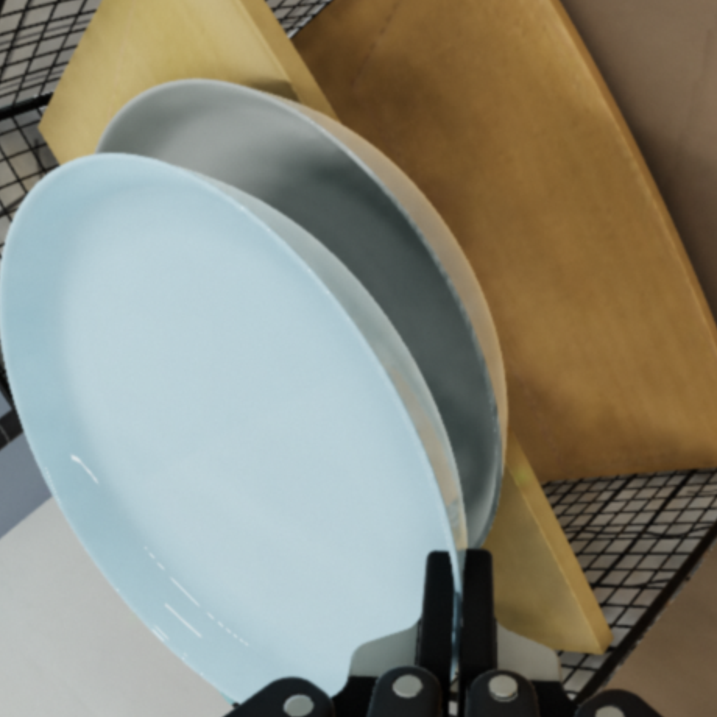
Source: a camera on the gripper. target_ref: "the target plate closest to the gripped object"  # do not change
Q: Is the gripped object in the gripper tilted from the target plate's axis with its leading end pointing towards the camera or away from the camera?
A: Away

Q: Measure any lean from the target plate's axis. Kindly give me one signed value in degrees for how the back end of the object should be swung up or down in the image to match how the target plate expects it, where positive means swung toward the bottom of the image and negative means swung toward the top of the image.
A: +4°

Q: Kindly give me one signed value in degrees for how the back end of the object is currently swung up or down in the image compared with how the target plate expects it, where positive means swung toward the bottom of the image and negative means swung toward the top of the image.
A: -4°

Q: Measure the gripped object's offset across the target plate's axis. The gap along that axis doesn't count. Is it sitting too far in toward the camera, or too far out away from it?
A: Too far in toward the camera

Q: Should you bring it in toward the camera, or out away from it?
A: Out away from it

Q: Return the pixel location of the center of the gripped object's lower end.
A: [233, 450]

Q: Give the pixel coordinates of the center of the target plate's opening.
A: [253, 363]

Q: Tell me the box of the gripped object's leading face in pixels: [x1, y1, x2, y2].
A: [73, 178, 469, 667]

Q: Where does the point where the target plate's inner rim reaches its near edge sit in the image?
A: [418, 237]

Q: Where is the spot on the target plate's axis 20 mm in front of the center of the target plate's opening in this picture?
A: [206, 395]

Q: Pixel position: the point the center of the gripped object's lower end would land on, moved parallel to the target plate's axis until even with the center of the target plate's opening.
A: [298, 400]
